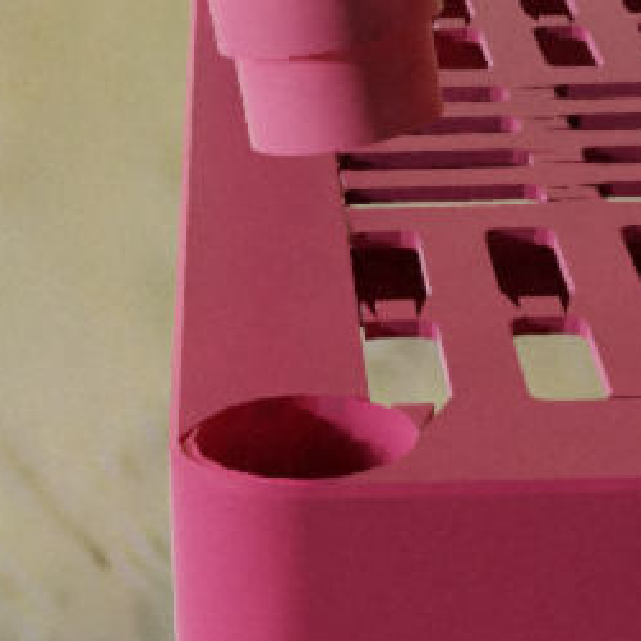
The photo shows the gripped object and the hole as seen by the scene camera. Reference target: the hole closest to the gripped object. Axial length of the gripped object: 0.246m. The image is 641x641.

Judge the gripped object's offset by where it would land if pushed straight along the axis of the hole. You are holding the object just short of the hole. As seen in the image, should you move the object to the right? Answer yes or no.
No
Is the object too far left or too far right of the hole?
right
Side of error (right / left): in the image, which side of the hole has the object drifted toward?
Right
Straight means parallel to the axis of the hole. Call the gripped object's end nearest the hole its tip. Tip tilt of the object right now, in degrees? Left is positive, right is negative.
-10°
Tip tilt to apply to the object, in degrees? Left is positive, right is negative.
+10°
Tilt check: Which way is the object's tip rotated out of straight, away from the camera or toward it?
The tip is rotated 2° toward the camera.
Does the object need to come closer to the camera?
Yes.
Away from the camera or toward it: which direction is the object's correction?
Toward the camera.
